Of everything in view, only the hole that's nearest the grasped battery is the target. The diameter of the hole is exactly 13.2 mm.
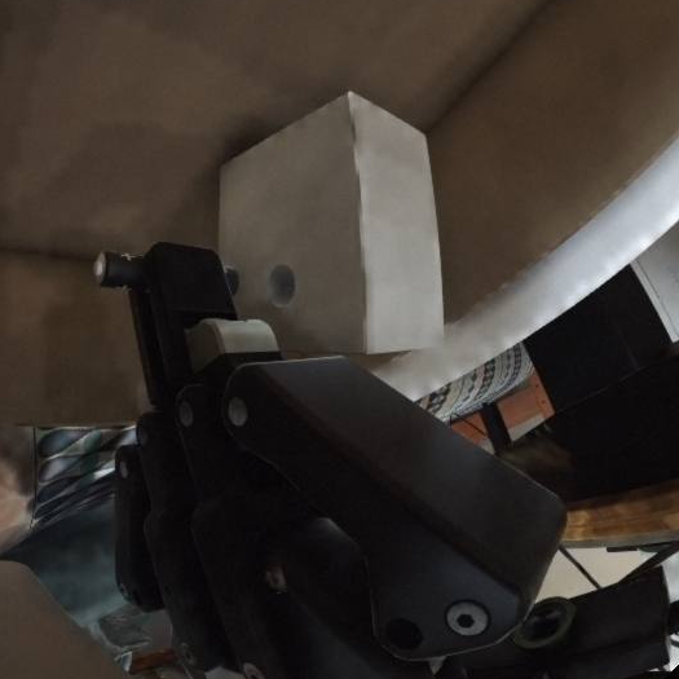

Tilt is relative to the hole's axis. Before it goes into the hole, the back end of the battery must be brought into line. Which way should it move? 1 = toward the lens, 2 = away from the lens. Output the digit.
2
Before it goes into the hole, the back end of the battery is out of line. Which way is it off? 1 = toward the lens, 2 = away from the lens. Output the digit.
1
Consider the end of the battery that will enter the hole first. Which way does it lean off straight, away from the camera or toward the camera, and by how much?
Away from the camera, 5°
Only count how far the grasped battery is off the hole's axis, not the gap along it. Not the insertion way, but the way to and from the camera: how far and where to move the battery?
9.4 mm closer to the camera
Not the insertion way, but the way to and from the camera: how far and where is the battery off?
9.4 mm too far from the camera
